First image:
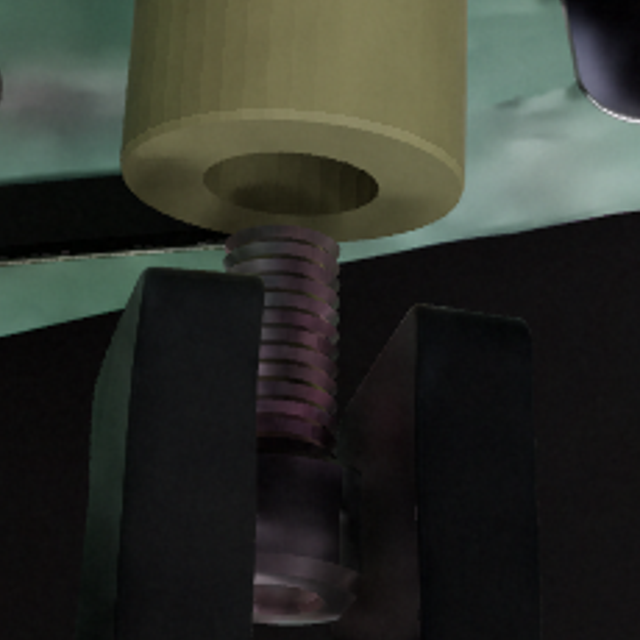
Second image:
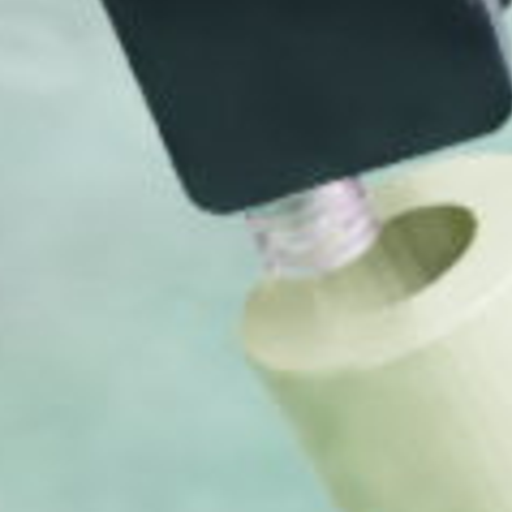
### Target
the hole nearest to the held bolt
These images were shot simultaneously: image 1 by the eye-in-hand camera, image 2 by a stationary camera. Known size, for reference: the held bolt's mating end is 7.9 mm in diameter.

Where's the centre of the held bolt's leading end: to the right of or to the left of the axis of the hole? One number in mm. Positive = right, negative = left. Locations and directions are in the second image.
-3.6
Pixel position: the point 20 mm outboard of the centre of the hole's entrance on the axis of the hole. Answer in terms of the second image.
(258, 11)
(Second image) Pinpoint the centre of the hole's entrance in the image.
(395, 259)
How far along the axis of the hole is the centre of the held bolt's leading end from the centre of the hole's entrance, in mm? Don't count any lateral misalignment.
3.3 mm
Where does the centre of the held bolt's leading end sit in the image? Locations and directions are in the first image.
(282, 249)
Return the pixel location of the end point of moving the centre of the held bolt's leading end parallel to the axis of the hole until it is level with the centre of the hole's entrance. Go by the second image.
(345, 284)
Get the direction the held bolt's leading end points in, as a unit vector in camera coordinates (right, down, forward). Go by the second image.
[0.31, 0.86, 0.41]
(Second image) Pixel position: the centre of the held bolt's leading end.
(323, 244)
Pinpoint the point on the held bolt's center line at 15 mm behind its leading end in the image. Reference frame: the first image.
(274, 464)
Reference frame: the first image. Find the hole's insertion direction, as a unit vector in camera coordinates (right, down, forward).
[0.09, -0.88, 0.46]
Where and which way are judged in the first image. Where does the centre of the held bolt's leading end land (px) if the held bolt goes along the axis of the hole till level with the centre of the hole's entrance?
(284, 203)
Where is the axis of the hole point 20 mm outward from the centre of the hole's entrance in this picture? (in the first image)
(274, 484)
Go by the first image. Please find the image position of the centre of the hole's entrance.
(290, 185)
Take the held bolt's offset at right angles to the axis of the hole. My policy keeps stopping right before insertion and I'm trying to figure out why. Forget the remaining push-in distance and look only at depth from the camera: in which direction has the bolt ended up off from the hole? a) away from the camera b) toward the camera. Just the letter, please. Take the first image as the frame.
a
